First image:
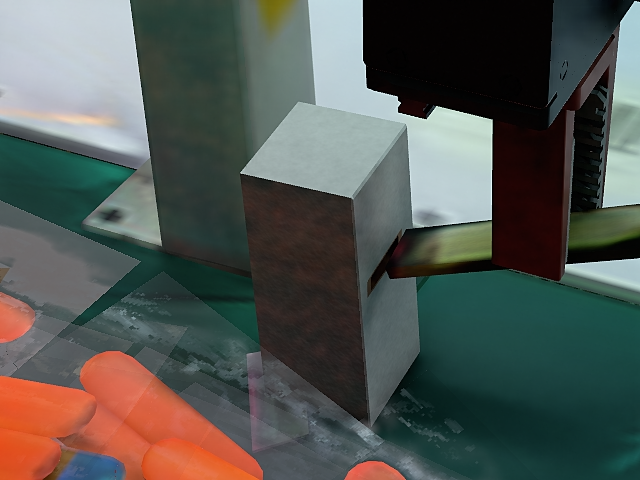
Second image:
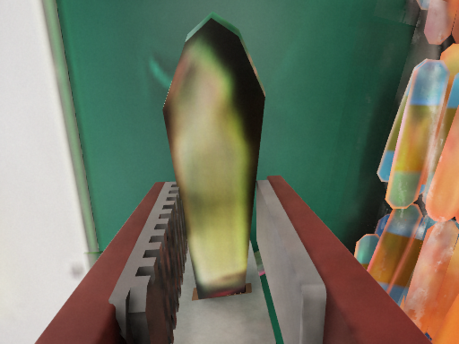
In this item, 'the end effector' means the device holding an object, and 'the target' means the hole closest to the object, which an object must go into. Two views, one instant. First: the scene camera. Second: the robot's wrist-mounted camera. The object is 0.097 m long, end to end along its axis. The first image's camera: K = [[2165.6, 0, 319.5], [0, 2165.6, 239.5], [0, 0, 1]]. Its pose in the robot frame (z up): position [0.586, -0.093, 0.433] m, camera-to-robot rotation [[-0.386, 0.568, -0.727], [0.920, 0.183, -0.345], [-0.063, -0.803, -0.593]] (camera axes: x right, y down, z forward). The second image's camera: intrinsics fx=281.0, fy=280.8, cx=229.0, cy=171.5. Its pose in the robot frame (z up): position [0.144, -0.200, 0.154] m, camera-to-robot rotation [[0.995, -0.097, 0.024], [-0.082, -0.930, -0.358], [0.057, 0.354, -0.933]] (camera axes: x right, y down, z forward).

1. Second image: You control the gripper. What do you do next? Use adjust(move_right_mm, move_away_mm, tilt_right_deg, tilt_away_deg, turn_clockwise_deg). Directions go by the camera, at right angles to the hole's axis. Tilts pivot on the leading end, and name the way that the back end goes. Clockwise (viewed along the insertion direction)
adjust(0.2, 3.9, 0, 21, 0)
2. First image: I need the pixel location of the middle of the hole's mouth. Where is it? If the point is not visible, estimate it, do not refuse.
(384, 262)
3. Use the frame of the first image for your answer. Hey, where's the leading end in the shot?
(396, 254)
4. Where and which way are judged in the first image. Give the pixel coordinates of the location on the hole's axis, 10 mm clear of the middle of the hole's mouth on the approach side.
(417, 270)
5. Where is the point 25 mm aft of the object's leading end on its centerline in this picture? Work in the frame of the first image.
(472, 246)
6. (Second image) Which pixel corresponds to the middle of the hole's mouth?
(222, 291)
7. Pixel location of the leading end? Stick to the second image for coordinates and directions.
(221, 291)
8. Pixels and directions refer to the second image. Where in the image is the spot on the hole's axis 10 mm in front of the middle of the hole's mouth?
(221, 271)
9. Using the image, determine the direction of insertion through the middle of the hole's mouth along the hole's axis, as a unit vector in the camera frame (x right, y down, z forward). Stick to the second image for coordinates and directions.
[0.04, 0.93, 0.36]
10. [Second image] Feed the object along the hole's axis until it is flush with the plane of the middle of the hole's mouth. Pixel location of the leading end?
(222, 298)
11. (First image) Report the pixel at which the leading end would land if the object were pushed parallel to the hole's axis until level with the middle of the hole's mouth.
(384, 251)
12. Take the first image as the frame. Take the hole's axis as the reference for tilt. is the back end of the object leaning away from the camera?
no
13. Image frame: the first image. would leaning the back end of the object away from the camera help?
yes
